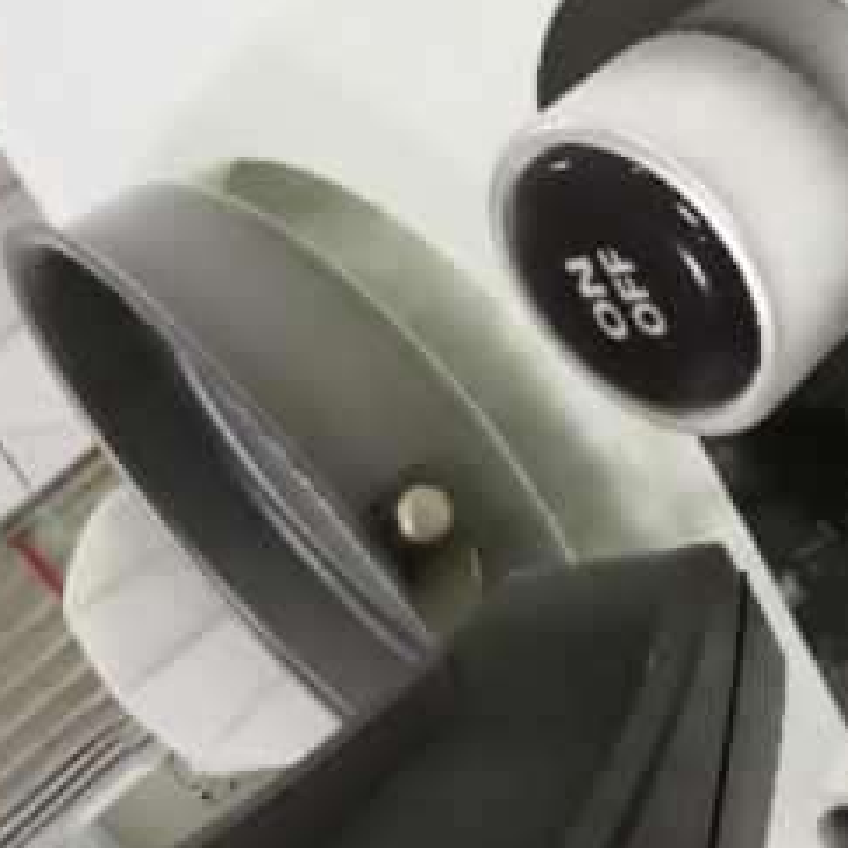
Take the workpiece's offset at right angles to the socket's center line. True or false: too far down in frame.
False

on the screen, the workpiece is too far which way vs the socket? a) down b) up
b

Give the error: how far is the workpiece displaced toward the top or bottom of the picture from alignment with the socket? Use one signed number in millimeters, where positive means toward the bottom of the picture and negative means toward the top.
-12.8 mm

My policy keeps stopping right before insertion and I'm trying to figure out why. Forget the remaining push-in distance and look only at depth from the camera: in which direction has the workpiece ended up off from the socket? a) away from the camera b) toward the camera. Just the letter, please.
a

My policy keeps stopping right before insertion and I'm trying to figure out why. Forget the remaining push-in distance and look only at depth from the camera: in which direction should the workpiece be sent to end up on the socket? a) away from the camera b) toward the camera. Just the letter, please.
b
